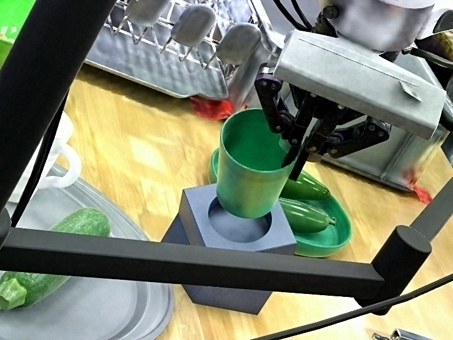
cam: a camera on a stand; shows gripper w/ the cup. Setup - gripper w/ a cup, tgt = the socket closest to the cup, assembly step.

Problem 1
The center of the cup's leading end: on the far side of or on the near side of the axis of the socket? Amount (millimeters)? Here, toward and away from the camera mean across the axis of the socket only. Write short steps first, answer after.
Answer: Leading end at [246, 195], socket at [240, 216]
Gap along the axis ≈ 28.1 mm
Pushed straight in, it lands at [241, 212]
Its miss has a component of 4.2 px to the far side
Scale that way ≈ 0.84 px/mm
Offset = 4.2 / 0.84 = 5.0 mm
Answer: far side, 5.0 mm
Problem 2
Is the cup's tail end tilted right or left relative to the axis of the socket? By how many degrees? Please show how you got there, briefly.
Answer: Leading end at [246, 195]
50 mm back along its center line: [254, 162]
If it were straight, that would be at [254, 163]
The difference has a component of 0.3 px right
At about 1.09 px/mm, that's 0.3 / 1.09 = 0.3 mm
Its tail end leans asin(0.3 / 50) = 0° that way
Answer: 0 deg
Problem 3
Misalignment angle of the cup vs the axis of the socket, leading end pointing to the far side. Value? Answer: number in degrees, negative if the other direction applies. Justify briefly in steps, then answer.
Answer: Leading end at [246, 195]
50 mm back along its center line: [254, 162]
If it were straight, that would be at [254, 163]
The difference has a component of 0.3 px to the far side
At about 0.85 px/mm, that's 0.3 / 0.85 = 0.4 mm
Its tail end leans asin(0.4 / 50) = 0° that way
Answer: 0
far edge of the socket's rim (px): [246, 191]
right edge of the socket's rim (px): [271, 224]
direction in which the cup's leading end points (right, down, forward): [-0.15, 0.60, 0.78]
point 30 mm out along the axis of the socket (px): [244, 197]
